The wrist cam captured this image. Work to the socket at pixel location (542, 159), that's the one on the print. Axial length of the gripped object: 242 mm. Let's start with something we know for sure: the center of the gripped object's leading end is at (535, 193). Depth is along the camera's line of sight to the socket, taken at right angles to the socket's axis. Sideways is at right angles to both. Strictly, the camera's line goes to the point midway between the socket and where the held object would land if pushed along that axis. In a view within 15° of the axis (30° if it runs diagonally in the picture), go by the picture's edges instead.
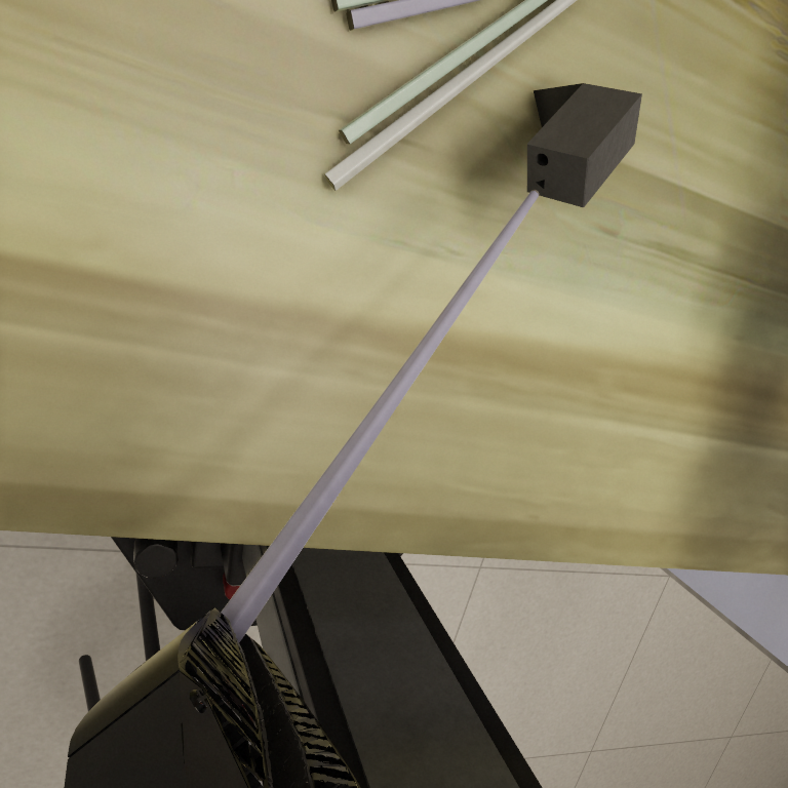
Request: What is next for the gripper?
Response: Tilt the gripped object's back end 4° left and 5° to the far side, pivoting on its leading end. Shift the gripped object 7.5 mm left and 8.2 mm to the near side. Then push it straight in.

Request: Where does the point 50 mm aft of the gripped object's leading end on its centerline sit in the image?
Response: (486, 262)

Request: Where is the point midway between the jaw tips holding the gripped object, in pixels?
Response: (218, 632)

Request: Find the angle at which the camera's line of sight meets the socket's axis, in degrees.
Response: 42°

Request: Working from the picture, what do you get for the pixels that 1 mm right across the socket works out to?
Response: 2.3

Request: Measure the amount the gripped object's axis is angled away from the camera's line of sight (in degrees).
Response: 40°

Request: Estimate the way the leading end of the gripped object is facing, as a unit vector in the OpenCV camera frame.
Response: [0.50, -0.72, 0.48]

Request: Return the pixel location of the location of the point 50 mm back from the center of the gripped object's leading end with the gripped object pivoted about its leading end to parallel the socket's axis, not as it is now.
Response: (475, 262)

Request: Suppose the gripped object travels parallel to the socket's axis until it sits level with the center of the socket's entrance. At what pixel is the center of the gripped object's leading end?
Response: (544, 182)
